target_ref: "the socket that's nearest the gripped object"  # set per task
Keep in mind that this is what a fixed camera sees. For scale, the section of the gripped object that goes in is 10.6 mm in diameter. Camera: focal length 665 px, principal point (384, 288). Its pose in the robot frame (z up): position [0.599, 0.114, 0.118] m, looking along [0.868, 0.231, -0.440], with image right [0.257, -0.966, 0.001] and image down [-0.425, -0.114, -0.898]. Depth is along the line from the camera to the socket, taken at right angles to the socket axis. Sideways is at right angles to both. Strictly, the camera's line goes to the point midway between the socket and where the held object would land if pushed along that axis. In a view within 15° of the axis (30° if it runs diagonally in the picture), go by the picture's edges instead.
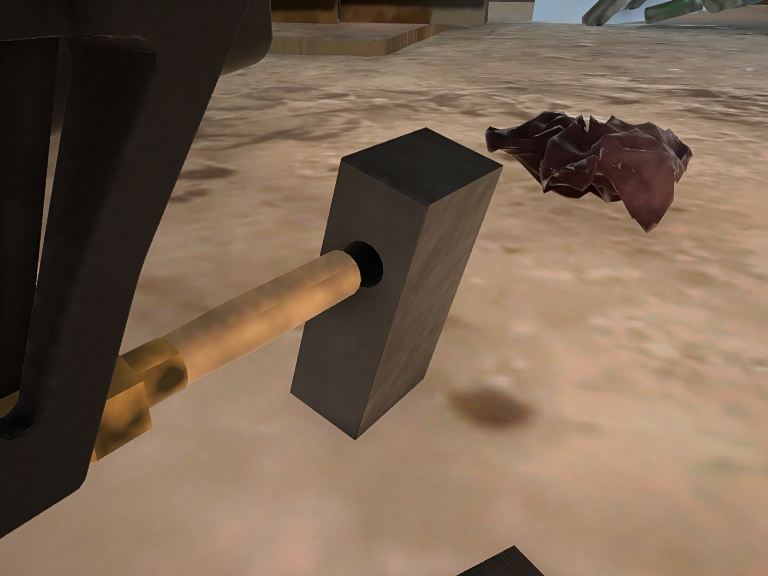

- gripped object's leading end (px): (341, 272)
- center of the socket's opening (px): (362, 264)
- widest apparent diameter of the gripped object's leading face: 47 px
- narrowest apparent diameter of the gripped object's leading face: 33 px
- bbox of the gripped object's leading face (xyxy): [323, 249, 360, 295]
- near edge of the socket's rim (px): (379, 254)
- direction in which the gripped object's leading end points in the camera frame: [0.58, -0.35, 0.74]
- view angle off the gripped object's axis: 45.0°
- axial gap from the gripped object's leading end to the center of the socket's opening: 9.1 mm
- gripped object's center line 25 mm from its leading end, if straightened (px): (264, 317)
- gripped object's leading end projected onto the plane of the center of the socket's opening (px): (365, 259)
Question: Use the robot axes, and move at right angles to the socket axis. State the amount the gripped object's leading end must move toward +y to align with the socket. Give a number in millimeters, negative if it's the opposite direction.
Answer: 0.7
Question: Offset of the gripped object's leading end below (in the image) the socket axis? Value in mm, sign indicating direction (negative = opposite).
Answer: -0.7
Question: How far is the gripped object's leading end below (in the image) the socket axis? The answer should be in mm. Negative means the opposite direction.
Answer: -0.7
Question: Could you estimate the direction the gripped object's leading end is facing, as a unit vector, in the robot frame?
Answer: [0.94, -0.35, -0.01]
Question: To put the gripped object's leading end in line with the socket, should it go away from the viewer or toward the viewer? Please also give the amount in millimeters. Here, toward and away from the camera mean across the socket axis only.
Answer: 1.5 mm away
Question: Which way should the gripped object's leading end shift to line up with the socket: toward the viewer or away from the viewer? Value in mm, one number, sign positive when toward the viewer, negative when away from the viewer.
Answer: -1.5
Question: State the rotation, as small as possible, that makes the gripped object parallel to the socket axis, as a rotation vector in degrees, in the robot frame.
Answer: [0, -1, 1]
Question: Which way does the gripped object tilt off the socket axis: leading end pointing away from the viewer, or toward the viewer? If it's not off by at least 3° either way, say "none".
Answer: none
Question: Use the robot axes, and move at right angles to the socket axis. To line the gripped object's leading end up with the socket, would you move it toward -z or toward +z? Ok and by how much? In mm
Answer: 1.5 mm -z
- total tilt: 1.5°
